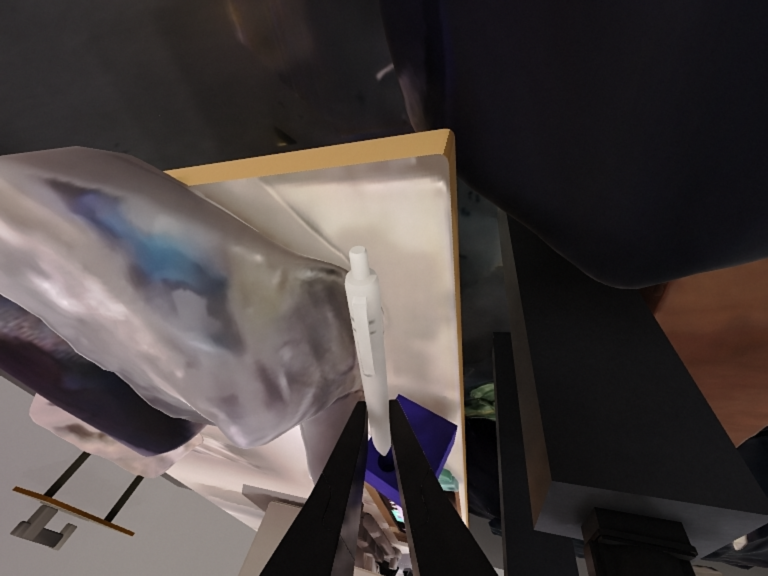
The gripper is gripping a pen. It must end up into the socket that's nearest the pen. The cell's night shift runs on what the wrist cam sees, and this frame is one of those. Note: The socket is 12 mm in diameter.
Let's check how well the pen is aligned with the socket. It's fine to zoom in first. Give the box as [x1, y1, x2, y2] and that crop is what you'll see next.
[350, 410, 450, 510]
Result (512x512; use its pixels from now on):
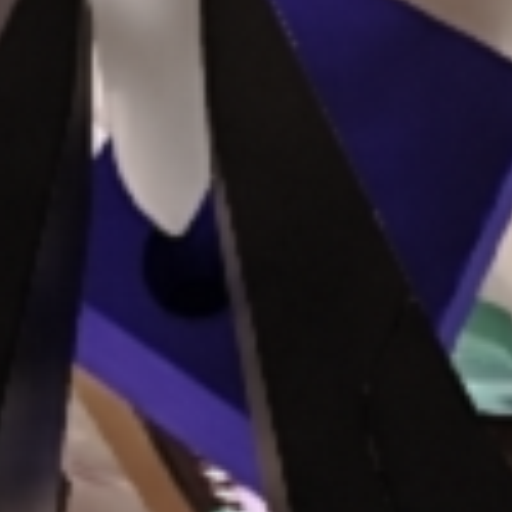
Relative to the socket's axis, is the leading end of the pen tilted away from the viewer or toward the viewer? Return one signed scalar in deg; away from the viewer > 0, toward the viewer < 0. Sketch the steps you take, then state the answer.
If it were straight, the pen would be seen about 21° from end-on
It's seen about 20° from end-on
Its rear end leans 21 - 20 = 1° toward the viewer, so its leading end points away from the viewer
Final answer: 1
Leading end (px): [176, 233]
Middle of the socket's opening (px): [193, 261]
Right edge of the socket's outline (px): [245, 252]
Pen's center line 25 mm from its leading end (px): [163, 137]
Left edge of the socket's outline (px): [141, 270]
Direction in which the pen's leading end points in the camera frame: [0.05, 0.75, 0.66]
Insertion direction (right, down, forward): [0.06, 0.77, 0.64]
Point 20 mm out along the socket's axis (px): [184, 187]
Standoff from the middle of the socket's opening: 8.3 mm
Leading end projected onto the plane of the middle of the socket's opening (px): [180, 263]
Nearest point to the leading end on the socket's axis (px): [190, 232]
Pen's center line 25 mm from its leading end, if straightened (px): [162, 132]
